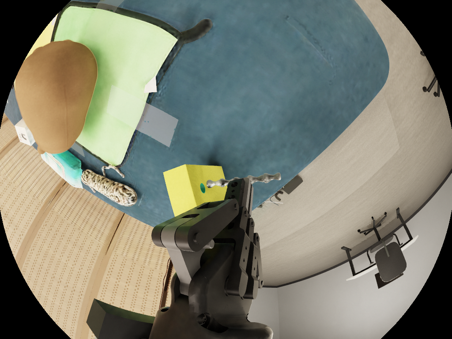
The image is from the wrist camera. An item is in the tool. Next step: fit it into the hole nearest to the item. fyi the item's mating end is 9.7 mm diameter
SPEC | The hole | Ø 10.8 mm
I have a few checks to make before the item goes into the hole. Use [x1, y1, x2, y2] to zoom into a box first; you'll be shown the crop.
[160, 150, 260, 250]
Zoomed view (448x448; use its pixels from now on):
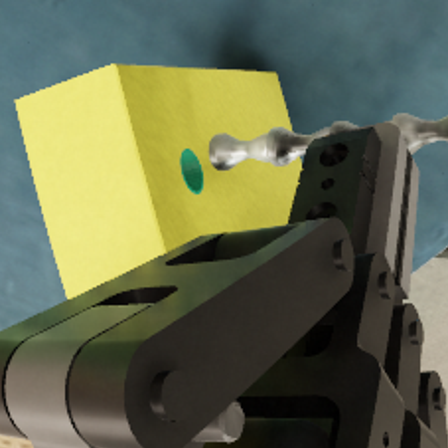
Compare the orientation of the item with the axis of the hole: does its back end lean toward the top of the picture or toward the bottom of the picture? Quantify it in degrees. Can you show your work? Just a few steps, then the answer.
Leading end at x=218, y=152
50 mm back along its center line: x=396, y=134
If it were straight, that would be at x=400, y=100
The difference has a component of 30.9 px toward the bottom of the picture
At about 4.24 px/mm, that's 30.9 / 4.24 = 7.3 mm
Its back end leans asin(7.3 / 50) = 8° that way, so its leading end points toward the top of the picture
So: Down, 8°
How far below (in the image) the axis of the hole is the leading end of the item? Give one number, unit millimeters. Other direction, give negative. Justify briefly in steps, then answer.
Leading end at x=218, y=152, hole at x=192, y=171
Gap along the axis ≈ 7.4 mm
Pushed straight in, it lands at x=193, y=159
Its miss has a component of 11.1 px toward the top of the picture
Scale that way ≈ 3.78 px/mm
Offset = 11.1 / 3.78 = 2.9 mm
So: -2.9
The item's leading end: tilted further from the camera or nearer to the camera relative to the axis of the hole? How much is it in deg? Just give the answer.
Further, 12°
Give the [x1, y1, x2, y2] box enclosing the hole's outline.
[181, 151, 202, 191]
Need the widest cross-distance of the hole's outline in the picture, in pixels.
41 px
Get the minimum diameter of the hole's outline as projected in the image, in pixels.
18 px
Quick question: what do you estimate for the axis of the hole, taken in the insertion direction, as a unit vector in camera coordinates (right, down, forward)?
[-0.92, 0.28, 0.28]
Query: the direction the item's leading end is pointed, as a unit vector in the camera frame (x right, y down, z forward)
[-0.87, 0.13, 0.48]
